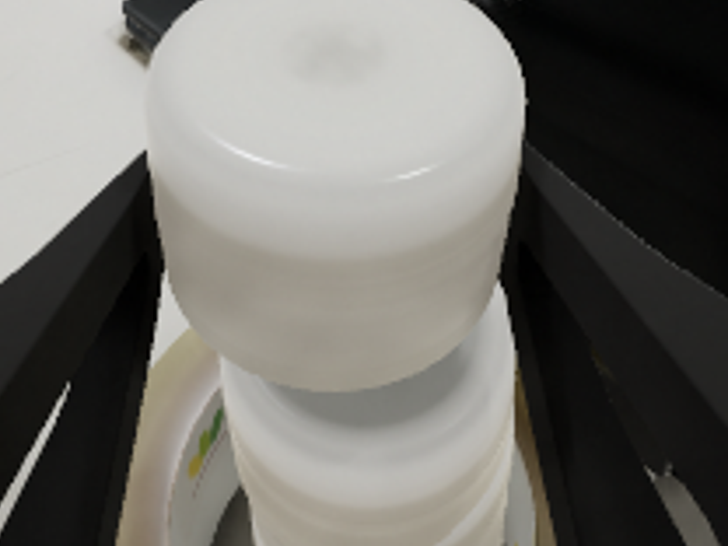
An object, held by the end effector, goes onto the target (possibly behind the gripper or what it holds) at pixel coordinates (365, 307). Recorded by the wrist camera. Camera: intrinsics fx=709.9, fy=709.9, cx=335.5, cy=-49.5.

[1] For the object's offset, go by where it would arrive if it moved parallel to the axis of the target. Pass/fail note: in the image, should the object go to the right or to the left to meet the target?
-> To the right
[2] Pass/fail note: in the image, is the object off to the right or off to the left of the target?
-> Off to the left
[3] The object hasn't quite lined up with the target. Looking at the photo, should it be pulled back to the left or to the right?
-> It should be pulled back to the right.
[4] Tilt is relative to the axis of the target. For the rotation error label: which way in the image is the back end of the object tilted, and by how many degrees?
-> Right, 3°
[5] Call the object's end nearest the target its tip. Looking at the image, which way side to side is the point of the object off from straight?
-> Left
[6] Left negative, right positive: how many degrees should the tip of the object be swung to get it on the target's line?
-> 3°
